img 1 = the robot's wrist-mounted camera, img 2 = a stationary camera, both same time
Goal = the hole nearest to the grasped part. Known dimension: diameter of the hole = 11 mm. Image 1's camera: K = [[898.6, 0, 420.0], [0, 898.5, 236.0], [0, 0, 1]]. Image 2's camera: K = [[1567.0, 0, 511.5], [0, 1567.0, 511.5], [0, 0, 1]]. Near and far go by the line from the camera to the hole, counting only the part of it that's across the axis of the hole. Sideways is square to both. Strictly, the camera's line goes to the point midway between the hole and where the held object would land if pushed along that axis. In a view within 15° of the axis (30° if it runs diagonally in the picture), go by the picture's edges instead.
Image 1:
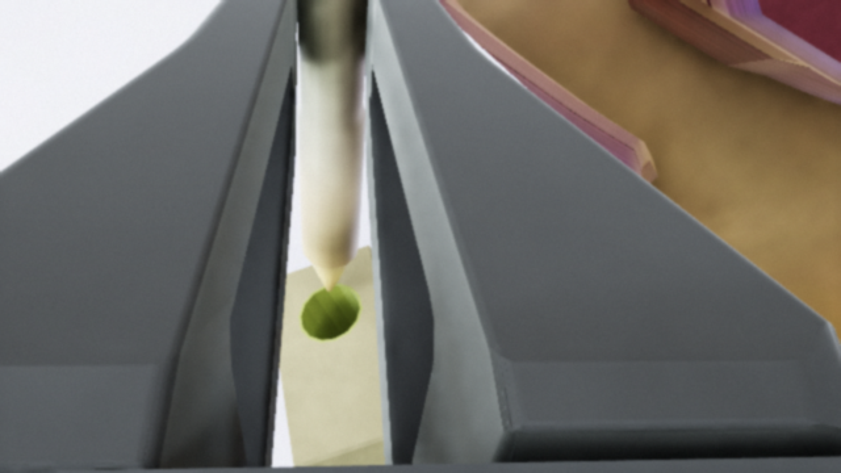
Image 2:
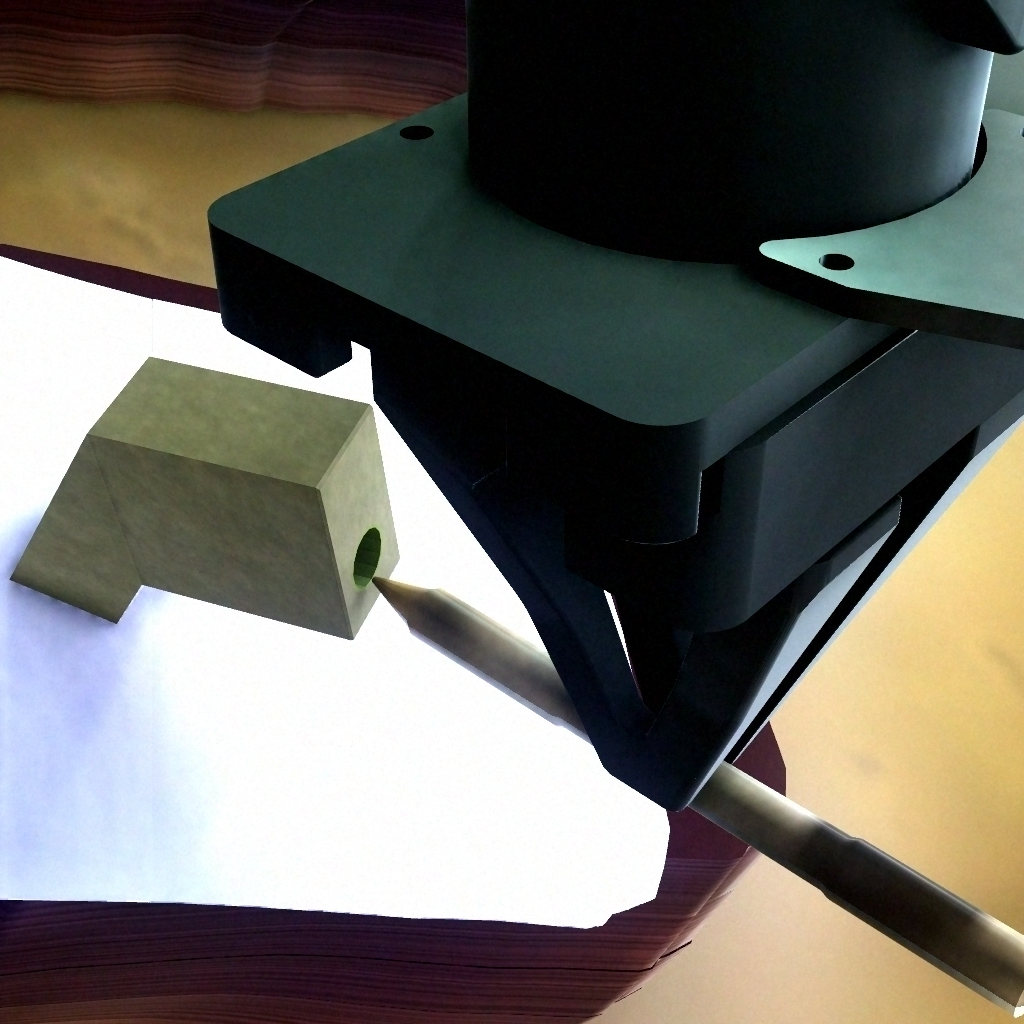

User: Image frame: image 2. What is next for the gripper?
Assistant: Tilt the grasped part's back end 14° up in the image and 15° farther from the camera, pivoting on its leading end. Shift the grasped part 3 mm up in the image and 3 mm closer to the camera. Then push it straight in.
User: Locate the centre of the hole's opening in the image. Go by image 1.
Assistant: (330, 312)
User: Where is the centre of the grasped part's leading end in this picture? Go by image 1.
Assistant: (329, 288)
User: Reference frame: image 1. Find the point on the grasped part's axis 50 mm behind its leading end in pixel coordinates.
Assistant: (331, 85)
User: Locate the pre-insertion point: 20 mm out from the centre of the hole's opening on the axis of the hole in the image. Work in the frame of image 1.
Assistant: (287, 251)
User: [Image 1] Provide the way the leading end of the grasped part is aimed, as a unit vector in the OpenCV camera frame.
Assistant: [-0.09, 0.59, 0.80]
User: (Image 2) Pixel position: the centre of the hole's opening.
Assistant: (367, 558)
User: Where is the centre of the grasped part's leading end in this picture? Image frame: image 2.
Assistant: (374, 579)
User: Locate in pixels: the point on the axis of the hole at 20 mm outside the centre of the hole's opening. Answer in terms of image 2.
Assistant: (473, 584)
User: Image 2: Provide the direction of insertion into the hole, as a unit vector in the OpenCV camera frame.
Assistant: [-0.93, -0.22, 0.30]
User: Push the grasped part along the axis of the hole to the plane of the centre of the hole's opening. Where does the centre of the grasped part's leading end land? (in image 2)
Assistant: (368, 577)
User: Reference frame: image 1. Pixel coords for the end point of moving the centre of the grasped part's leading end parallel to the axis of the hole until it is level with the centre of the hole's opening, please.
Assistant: (331, 292)
